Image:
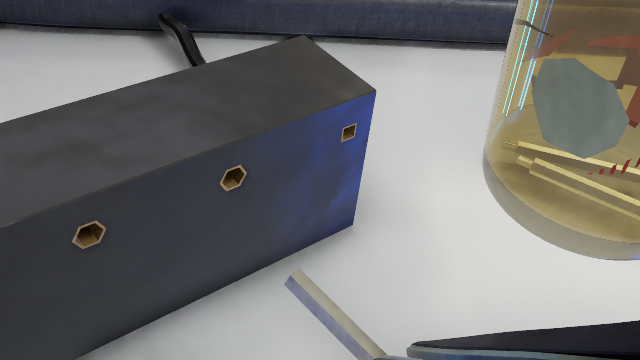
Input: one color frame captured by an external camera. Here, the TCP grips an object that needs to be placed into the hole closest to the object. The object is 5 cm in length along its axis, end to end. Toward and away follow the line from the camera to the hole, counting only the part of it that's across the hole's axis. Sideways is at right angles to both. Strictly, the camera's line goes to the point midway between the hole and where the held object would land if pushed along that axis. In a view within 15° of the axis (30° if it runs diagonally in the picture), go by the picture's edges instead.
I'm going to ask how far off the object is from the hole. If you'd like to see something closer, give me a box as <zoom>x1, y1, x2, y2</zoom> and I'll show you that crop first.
<zoom>140, 80, 420, 360</zoom>
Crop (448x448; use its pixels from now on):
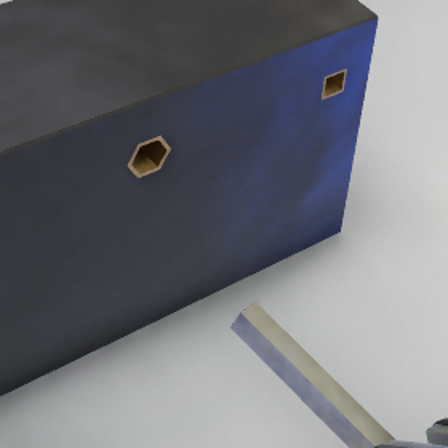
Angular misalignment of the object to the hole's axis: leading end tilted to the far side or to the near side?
Near side
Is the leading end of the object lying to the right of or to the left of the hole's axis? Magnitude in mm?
Left, 5 mm
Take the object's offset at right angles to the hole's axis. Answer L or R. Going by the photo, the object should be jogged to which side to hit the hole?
R
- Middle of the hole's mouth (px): [149, 157]
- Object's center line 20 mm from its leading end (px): [352, 424]
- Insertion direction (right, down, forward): [-0.60, -0.56, 0.56]
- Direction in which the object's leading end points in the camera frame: [-0.69, -0.63, 0.36]
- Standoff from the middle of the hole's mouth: 31 mm
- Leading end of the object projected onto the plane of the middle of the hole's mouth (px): [124, 183]
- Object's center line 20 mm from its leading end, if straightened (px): [339, 422]
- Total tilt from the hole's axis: 13°
